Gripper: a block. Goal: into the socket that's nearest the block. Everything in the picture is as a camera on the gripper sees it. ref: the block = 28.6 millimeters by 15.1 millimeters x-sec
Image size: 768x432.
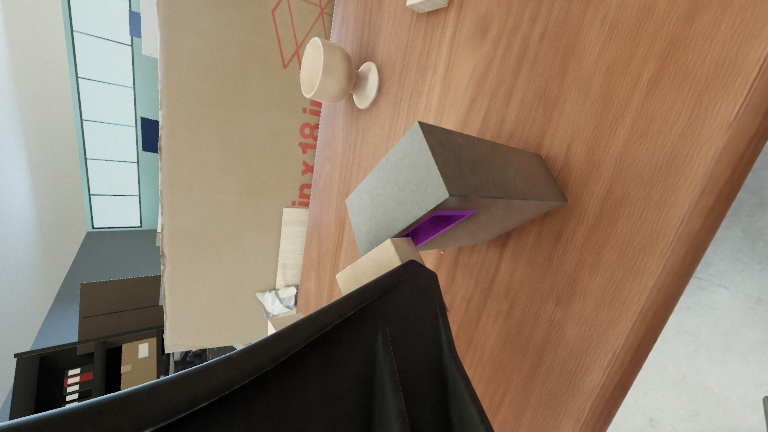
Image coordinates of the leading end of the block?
(372, 256)

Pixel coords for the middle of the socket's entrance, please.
(422, 233)

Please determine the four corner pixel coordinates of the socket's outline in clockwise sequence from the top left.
(381, 250), (433, 215), (467, 214), (414, 247)

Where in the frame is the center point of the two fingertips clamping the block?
(390, 285)

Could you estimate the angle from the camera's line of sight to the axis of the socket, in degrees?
75°

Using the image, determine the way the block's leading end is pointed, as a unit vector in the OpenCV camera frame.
[-0.42, -0.85, 0.32]

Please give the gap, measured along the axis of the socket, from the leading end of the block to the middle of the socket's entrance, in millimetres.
3 mm

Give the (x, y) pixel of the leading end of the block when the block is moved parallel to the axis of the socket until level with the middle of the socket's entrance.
(370, 247)

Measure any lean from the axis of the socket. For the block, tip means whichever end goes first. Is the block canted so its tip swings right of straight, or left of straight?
Left

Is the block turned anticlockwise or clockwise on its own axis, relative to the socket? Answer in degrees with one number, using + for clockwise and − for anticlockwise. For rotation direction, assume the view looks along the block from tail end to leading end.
16

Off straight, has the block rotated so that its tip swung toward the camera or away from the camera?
Toward the camera

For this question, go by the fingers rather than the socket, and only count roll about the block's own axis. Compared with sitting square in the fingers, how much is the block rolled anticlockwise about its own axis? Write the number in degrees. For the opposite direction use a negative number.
-6

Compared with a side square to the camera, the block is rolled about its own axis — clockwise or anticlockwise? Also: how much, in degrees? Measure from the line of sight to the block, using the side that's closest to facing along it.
anticlockwise, 36°

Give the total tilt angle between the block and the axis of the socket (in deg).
8°
